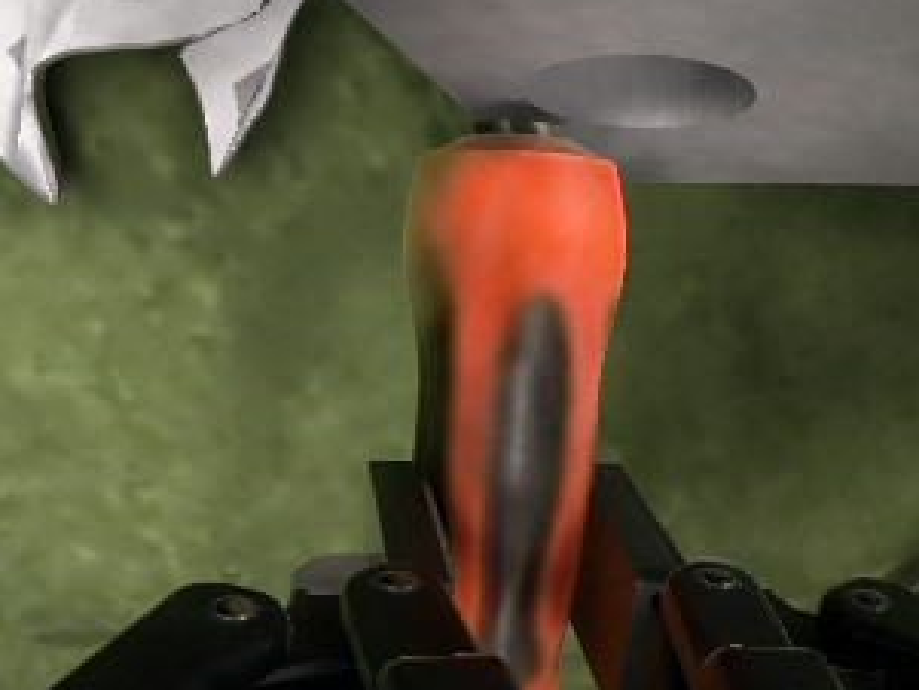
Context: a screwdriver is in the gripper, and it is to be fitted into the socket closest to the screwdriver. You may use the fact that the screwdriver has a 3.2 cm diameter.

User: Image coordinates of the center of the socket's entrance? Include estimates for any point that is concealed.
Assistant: [639, 94]
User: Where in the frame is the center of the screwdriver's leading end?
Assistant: [517, 127]
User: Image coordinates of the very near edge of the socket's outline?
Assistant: [646, 54]
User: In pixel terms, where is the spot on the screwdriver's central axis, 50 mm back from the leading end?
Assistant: [503, 471]
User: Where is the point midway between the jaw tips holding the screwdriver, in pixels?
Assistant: [490, 519]
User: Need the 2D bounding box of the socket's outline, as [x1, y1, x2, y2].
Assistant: [522, 54, 756, 128]
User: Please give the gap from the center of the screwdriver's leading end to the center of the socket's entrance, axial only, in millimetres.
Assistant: 4.4 mm
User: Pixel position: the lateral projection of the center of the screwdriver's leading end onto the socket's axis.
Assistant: [639, 124]
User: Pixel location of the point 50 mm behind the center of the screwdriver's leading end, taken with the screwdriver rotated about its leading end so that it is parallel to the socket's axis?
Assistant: [503, 476]
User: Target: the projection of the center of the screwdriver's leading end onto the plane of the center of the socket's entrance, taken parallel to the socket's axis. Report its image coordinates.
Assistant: [518, 98]
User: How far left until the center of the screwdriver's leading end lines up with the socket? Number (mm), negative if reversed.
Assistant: -17.4
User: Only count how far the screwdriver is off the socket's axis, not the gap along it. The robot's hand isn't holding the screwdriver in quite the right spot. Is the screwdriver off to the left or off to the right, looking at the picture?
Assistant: It's off to the left.
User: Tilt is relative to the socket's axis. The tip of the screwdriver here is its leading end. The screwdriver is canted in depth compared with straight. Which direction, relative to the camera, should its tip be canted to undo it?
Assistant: Away from the camera
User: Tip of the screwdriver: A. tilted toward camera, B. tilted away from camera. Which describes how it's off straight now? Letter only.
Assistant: A
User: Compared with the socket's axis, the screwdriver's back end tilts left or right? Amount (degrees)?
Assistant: 0°
